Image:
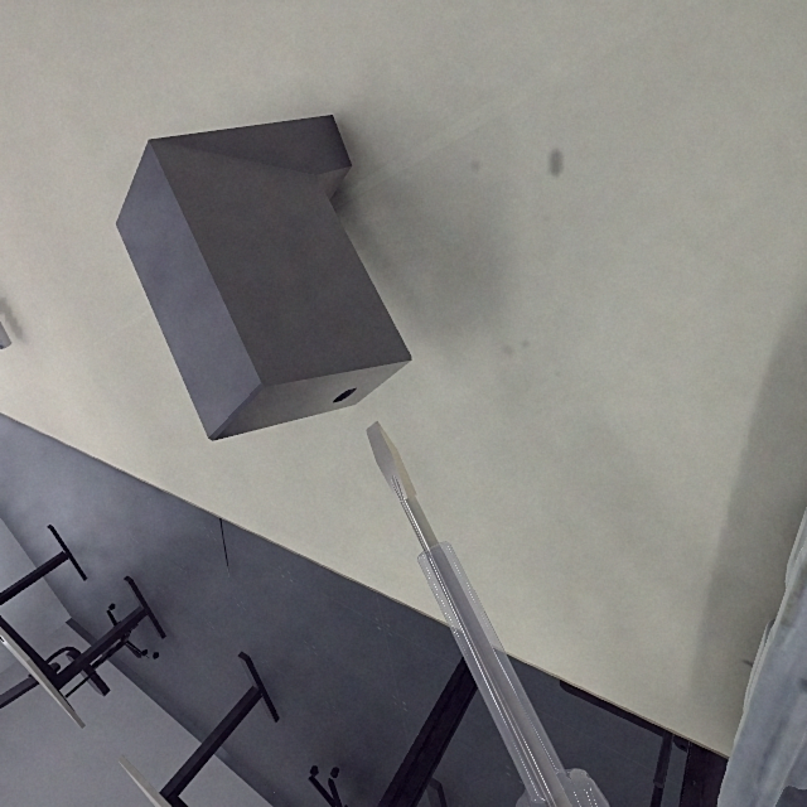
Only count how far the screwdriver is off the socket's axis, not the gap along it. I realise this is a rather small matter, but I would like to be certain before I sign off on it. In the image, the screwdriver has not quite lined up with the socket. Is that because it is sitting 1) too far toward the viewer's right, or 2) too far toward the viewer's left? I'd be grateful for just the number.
1

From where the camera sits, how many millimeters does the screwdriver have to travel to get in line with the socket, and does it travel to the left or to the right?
1.9 mm, to the left

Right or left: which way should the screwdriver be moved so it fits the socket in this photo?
left

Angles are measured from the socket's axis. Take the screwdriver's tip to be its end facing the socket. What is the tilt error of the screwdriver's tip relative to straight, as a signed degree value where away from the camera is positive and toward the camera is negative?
+5°

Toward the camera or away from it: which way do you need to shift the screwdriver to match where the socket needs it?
Toward
